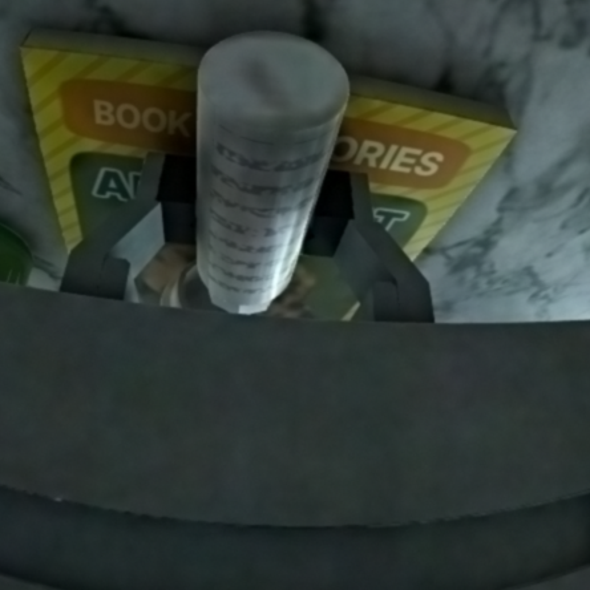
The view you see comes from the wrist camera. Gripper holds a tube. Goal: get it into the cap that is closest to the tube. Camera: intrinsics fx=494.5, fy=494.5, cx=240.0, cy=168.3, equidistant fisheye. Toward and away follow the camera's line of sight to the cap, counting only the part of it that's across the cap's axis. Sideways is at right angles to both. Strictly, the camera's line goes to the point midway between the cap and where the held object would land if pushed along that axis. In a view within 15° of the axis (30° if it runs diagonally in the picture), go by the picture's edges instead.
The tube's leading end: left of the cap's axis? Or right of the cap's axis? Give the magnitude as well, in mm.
Right, 4 mm

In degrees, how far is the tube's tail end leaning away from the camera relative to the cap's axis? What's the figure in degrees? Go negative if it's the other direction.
-8

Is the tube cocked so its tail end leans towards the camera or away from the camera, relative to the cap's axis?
Towards

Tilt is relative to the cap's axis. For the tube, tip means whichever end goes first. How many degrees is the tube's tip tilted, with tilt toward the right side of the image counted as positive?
13°

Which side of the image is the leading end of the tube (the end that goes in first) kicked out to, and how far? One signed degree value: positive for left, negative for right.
-13°
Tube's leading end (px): [242, 283]
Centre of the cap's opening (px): [219, 292]
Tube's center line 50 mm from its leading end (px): [257, 187]
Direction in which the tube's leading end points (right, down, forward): [-0.07, 0.64, 0.76]
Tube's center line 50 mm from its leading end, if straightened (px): [310, 193]
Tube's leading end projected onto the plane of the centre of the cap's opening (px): [232, 295]
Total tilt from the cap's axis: 15°
